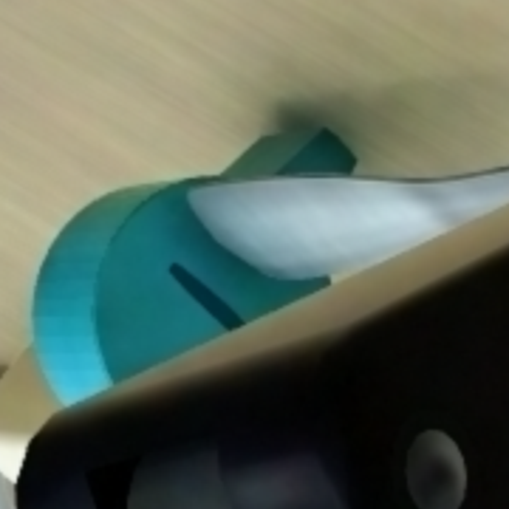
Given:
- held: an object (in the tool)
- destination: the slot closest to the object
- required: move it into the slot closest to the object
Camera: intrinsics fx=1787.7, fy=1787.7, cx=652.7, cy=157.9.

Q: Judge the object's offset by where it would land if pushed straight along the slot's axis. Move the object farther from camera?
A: Yes

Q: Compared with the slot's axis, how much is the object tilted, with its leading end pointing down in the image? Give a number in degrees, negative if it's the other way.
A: 2.6

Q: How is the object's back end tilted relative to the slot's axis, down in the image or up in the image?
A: up
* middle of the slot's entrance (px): [220, 311]
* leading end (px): [218, 236]
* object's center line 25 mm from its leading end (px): [306, 221]
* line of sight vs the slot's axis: 30.4°
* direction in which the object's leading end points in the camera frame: [-0.71, 0.12, 0.70]
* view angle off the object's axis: 31.9°
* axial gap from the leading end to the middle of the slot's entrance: 2.0 mm
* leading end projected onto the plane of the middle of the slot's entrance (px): [211, 236]
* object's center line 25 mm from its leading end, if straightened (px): [303, 229]
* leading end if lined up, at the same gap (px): [227, 311]
